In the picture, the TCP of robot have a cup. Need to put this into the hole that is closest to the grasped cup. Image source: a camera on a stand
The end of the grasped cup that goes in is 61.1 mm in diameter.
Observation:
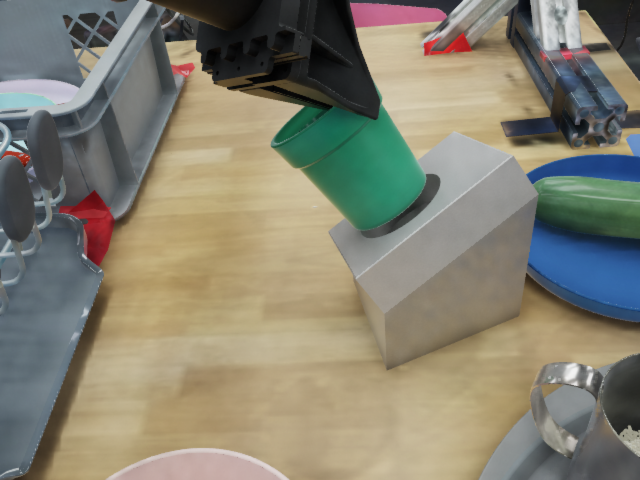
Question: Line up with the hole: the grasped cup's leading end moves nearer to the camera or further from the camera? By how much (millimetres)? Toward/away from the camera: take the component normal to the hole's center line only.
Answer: 8.6 mm nearer
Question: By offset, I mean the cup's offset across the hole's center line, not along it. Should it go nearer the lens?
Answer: Yes
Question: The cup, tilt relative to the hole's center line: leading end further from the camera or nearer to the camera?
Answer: Nearer
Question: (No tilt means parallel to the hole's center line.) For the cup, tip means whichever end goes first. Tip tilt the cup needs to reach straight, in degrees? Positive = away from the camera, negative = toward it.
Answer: +1.7°
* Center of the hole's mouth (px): (399, 205)
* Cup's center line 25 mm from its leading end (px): (369, 174)
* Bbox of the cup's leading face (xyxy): [357, 175, 427, 232]
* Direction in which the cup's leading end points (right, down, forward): [0.61, 0.73, 0.31]
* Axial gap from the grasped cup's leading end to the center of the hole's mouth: 0.9 mm
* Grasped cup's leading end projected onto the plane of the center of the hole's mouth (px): (392, 204)
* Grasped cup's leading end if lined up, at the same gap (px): (398, 204)
